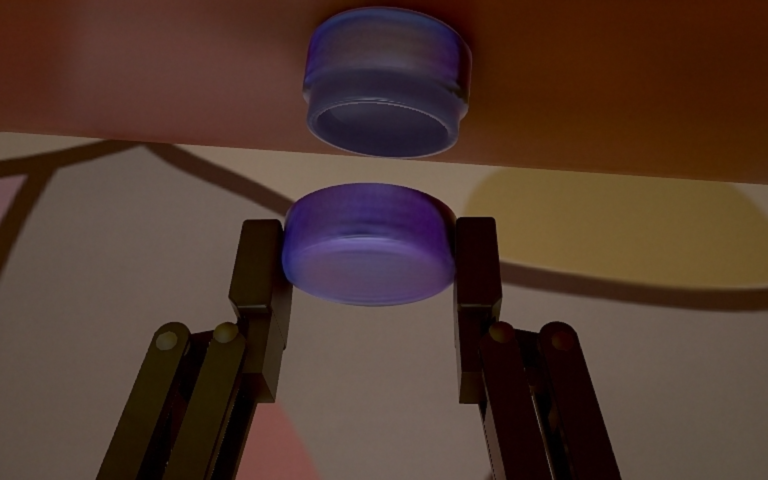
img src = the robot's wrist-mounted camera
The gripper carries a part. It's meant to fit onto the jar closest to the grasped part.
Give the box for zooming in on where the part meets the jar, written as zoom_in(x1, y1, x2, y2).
zoom_in(270, 50, 530, 310)
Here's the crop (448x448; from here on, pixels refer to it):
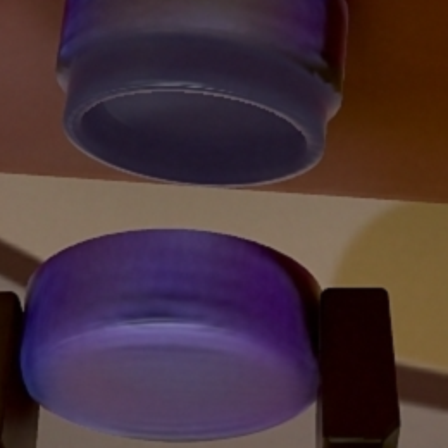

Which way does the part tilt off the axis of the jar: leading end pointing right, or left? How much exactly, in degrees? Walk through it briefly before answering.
Leading end at [174, 306]
10 mm back along its center line: [172, 384]
If it were straight, that would be at [166, 390]
The difference has a component of 5.7 px right
At about 8.69 px/mm, that's 5.7 / 8.69 = 0.7 mm
Its tail end leans asin(0.7 / 10) = 4° that way, so its leading end points left
So: left, 4 deg

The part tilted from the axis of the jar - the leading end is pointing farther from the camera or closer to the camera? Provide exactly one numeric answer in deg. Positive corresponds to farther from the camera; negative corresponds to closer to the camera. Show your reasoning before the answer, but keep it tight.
If it were straight, the part would be seen about 76° from end-on
It's seen about 62° from end-on
Its tail end leans 76 - 62 = 14° closer to the camera, so its leading end points farther from the camera
So: +14

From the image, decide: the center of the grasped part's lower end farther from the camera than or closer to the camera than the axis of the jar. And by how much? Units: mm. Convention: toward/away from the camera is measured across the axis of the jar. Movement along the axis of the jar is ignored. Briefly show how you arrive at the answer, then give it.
Leading end at [174, 306], jar at [192, 141]
Gap along the axis ≈ 19.4 mm
Pushed straight on, it lands at [191, 152]
Its miss has a component of 11.2 px farther from the camera
Scale that way ≈ 3.05 px/mm
Offset = 11.2 / 3.05 = 3.7 mm
So: farther, 3.7 mm

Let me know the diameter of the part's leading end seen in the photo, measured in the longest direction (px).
298 px

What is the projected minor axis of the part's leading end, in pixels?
141 px

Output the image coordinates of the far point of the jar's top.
[188, 185]

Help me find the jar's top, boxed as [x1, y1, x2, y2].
[61, 85, 325, 187]

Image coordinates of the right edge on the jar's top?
[324, 155]
